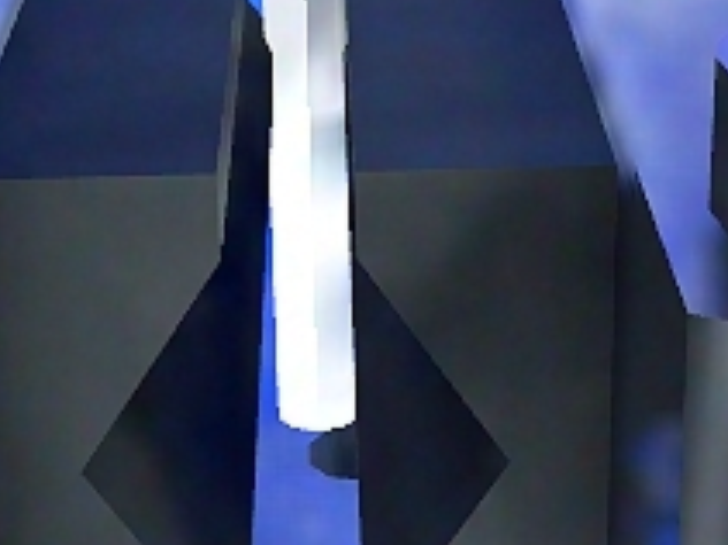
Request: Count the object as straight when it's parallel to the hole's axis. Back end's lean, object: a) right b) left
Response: a
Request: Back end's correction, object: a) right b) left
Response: b
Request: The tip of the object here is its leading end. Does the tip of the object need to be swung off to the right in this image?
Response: Yes.
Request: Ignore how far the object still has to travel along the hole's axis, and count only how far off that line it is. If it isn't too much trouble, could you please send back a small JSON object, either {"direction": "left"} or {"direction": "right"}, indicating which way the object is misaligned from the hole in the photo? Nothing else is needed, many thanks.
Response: {"direction": "left"}
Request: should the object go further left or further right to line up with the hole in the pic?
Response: further right
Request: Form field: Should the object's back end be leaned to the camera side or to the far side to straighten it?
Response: The back end should be leaned 2° to the camera side.
